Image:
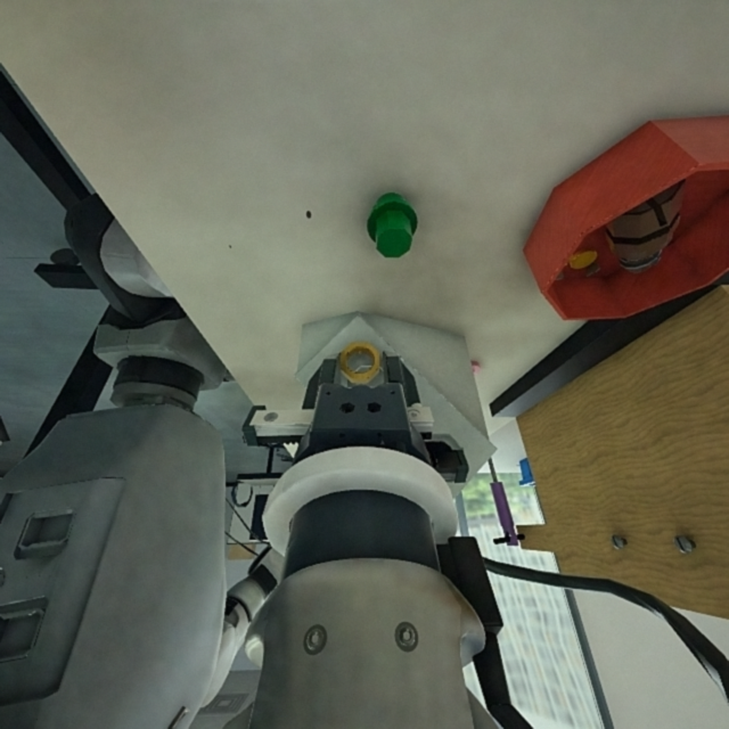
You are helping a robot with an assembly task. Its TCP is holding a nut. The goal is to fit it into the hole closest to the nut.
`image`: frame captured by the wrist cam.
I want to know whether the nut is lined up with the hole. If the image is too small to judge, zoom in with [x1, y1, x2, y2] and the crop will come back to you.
[270, 270, 430, 430]
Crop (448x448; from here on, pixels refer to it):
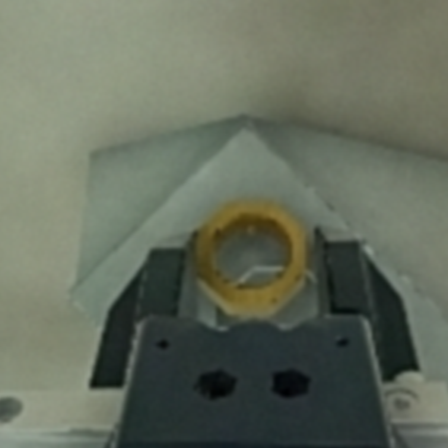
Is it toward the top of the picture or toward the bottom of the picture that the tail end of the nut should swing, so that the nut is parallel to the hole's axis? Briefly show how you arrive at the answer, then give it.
Leading end at [251, 266]
10 mm back along its center line: [250, 250]
If it were straight, that would be at [251, 259]
The difference has a component of 9.7 px toward the top of the picture
At about 4.02 px/mm, that's 9.7 / 4.02 = 2.4 mm
Its tail end leans asin(2.4 / 10) = 14° that way, so its leading end points toward the bottom of the picture
Answer: Down
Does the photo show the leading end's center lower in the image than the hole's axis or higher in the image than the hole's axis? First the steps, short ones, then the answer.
Leading end at [251, 266], hole at [279, 330]
Gap along the axis ≈ 4.7 mm
Pushed straight in, it lands at [251, 268]
Its miss has a component of 61.3 px toward the top of the picture
Scale that way ≈ 3.81 px/mm
Offset = 61.3 / 3.81 = 16.1 mm
Answer: Higher
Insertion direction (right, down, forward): [-0.02, 0.15, 0.99]
